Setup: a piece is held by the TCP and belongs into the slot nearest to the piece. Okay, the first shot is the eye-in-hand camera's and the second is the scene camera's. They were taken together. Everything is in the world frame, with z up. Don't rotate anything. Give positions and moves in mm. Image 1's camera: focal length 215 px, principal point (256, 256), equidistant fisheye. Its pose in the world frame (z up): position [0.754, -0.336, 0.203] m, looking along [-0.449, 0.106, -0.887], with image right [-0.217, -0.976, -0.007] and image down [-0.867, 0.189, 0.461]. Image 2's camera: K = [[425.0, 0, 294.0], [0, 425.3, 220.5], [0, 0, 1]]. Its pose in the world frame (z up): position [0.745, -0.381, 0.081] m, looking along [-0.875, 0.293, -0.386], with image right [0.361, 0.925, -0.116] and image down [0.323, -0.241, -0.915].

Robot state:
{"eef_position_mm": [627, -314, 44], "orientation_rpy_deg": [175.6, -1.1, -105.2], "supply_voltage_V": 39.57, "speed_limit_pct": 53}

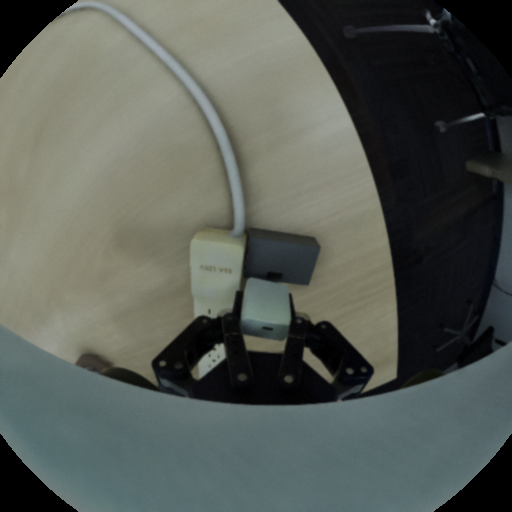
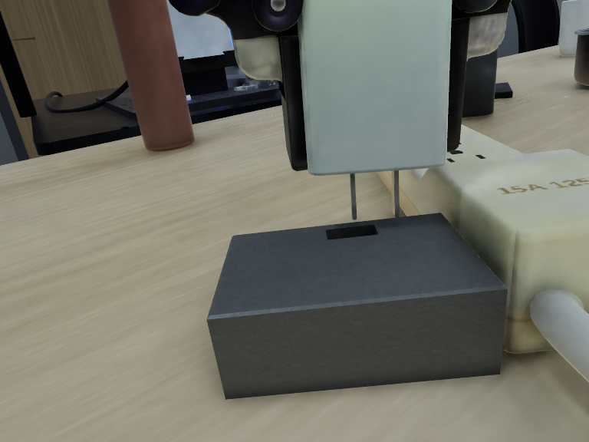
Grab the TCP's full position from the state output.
[627, -314, 44]

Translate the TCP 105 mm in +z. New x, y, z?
[627, -314, 149]
